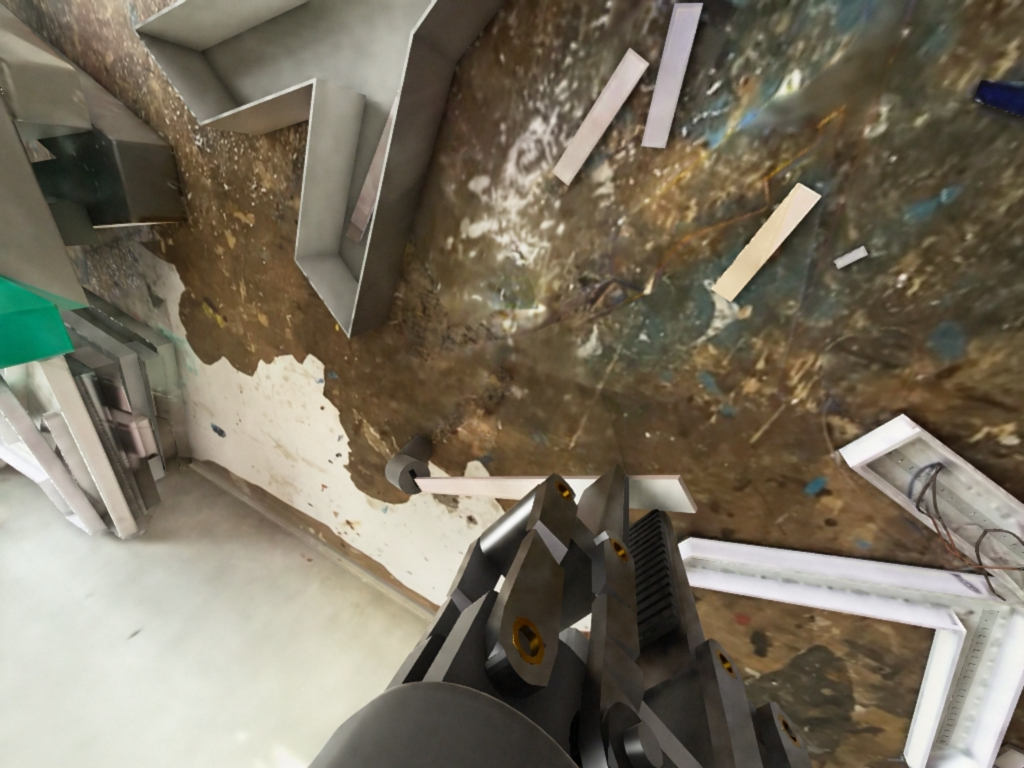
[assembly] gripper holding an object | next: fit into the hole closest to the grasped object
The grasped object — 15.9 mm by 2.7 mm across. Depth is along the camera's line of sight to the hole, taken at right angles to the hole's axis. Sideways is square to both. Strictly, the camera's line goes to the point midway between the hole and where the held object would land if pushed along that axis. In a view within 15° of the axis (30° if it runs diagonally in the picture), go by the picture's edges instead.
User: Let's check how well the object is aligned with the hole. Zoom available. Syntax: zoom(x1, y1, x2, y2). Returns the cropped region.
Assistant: zoom(370, 440, 470, 540)
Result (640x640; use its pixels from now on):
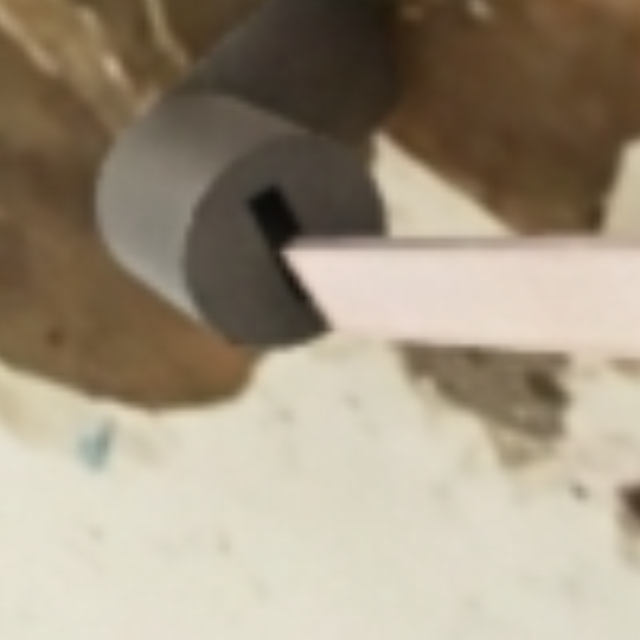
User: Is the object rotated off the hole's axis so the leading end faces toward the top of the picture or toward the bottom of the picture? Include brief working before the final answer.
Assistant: Leading end at (317, 286)
50 mm back along its center line: (462, 291)
If it were straight, that would be at (446, 364)
The difference has a component of 70.5 px toward the top of the picture
At about 8.01 px/mm, that's 70.5 / 8.01 = 8.8 mm
Its tail end leans asin(8.8 / 50) = 10° that way, so its leading end points toward the bottom of the picture
=> down
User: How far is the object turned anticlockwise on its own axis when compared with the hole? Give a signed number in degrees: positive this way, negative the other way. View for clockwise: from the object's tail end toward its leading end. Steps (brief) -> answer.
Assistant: Across its leading end, its midline runs from (289, 243) to (346, 329)
Matched to the hole, that would run from (291, 241) to (343, 332)
So it's rolled about 4° anticlockwise
=> 4
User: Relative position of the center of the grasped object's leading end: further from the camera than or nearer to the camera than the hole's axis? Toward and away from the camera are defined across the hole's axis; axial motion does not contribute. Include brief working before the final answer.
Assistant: Leading end at (317, 286), hole at (287, 243)
Gap along the axis ≈ 11.0 mm
Pushed straight in, it lands at (293, 272)
Its miss has a component of 20.1 px further from the camera
Scale that way ≈ 6.06 px/mm
Offset = 20.1 / 6.06 = 3.3 mm
=> further
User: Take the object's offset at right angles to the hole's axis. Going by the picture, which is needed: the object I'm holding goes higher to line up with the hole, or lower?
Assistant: higher
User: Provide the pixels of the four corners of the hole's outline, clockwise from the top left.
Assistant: (245, 201), (276, 182), (329, 283), (299, 304)
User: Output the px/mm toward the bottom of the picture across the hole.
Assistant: 6.9
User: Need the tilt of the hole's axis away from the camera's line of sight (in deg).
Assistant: 22
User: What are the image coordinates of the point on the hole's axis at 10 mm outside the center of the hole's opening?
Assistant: (309, 255)
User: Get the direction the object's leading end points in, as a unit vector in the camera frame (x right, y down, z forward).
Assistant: [-0.58, 0.20, 0.79]
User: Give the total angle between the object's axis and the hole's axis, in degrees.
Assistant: 11
